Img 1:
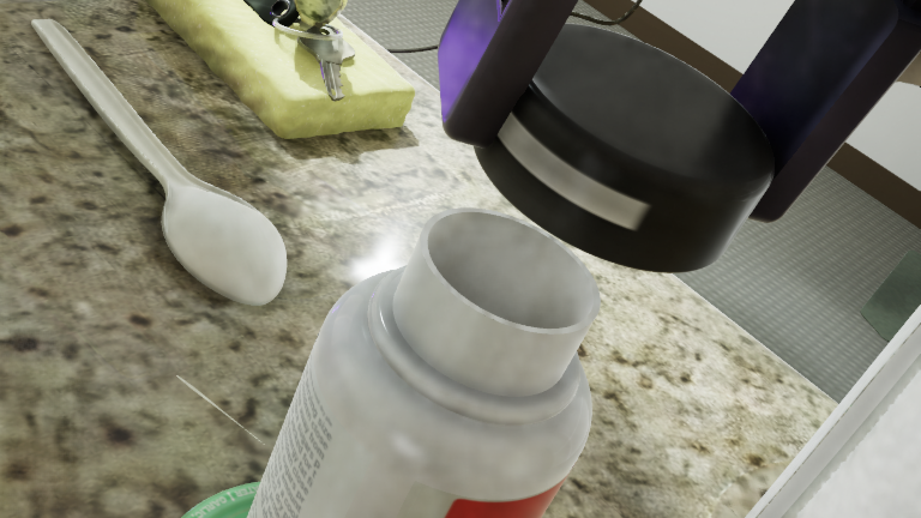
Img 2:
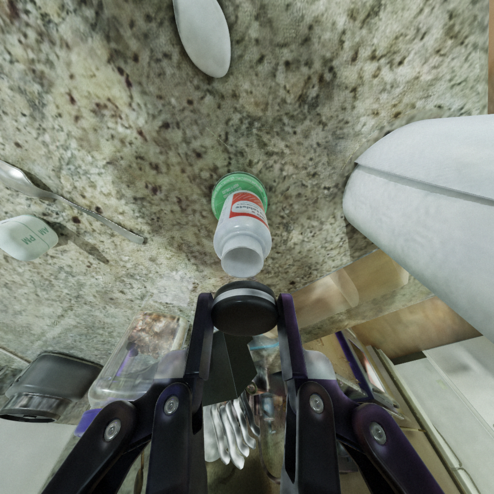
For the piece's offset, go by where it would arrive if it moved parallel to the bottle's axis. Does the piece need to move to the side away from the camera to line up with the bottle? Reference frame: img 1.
Yes
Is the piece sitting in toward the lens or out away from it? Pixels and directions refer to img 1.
in
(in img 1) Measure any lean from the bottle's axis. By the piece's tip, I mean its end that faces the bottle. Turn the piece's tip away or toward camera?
toward
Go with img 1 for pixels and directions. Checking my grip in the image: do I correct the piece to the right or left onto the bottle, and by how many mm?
Left, 5.9 mm
